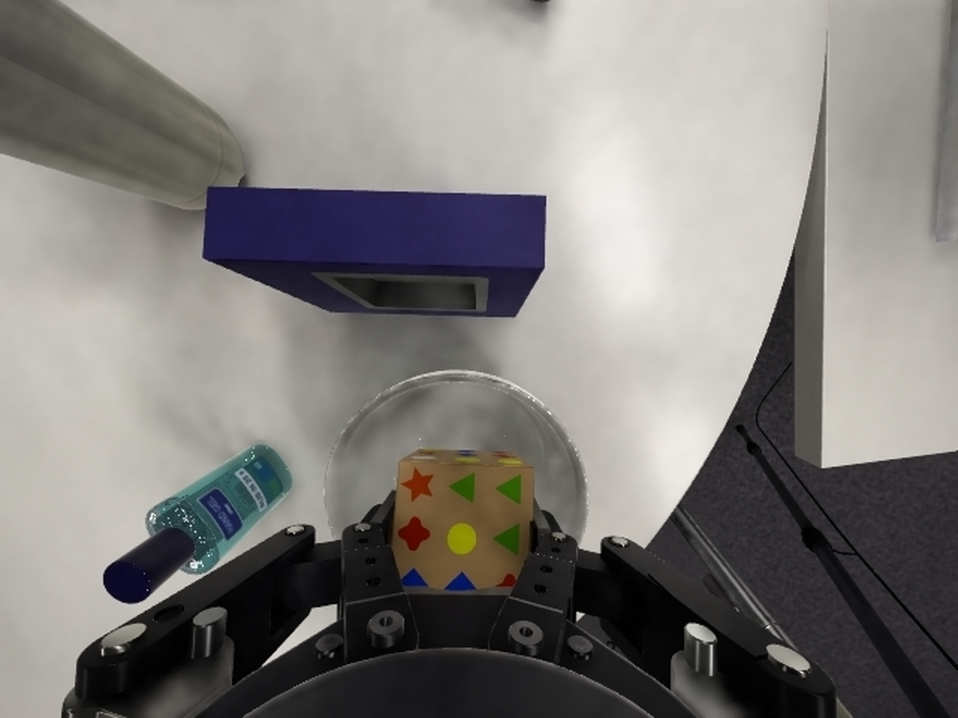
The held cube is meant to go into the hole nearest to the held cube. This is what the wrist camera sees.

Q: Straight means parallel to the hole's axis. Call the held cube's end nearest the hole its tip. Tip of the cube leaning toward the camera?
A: No

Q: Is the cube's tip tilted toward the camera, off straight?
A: No.

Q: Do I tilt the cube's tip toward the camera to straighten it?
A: Yes.

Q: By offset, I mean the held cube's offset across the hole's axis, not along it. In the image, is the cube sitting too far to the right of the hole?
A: Yes
